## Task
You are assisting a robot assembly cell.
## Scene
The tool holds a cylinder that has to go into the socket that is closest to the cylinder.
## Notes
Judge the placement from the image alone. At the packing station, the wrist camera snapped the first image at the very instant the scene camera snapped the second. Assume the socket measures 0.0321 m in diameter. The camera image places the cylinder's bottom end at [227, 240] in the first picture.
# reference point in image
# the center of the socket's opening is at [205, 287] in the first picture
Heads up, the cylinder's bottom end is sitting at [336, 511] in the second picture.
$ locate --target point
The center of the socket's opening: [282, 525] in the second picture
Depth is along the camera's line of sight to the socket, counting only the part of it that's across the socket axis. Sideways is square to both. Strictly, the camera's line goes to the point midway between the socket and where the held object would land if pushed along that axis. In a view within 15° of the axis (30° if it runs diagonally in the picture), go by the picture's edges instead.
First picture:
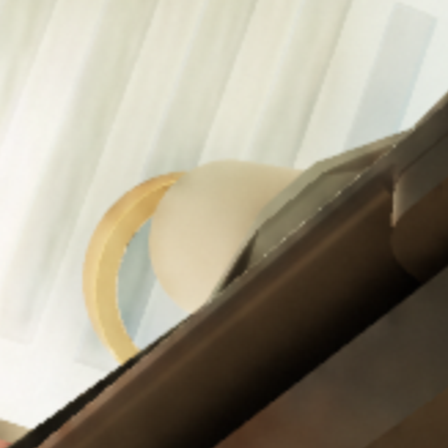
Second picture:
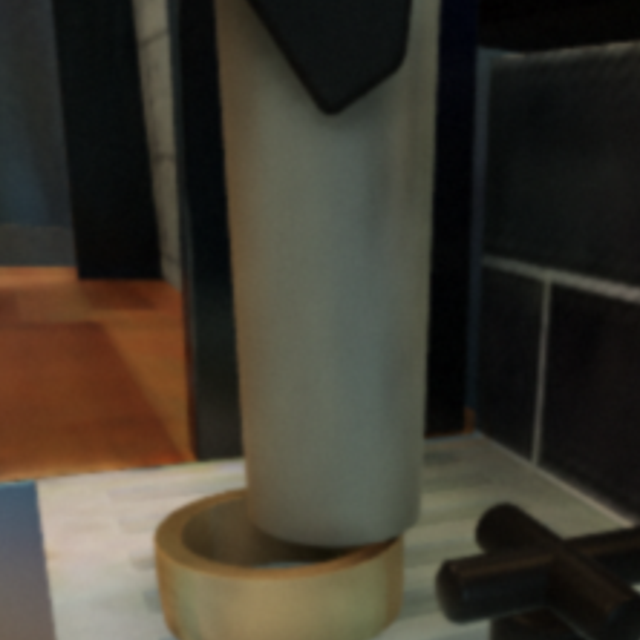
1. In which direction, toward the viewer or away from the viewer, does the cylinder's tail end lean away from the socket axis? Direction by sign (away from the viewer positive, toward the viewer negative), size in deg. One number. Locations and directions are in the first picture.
1

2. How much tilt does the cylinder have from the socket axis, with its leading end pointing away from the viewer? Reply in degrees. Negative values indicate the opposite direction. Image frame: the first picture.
-1
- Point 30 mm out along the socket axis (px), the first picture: [250, 313]
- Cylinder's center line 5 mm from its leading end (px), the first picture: [235, 243]
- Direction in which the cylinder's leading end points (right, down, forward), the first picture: [-0.26, 0.03, 0.97]
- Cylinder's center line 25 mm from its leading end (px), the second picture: [334, 370]
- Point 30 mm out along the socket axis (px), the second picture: [271, 348]
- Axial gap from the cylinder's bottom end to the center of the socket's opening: 1 mm
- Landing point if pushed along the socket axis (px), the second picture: [336, 519]
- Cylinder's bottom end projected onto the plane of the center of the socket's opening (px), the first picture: [225, 239]

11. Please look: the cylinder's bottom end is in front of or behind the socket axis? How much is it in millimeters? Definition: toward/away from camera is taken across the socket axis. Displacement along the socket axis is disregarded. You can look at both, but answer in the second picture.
Behind, 2 mm

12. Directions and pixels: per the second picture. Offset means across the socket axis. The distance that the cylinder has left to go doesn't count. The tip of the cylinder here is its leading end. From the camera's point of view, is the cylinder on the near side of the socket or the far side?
The far side.
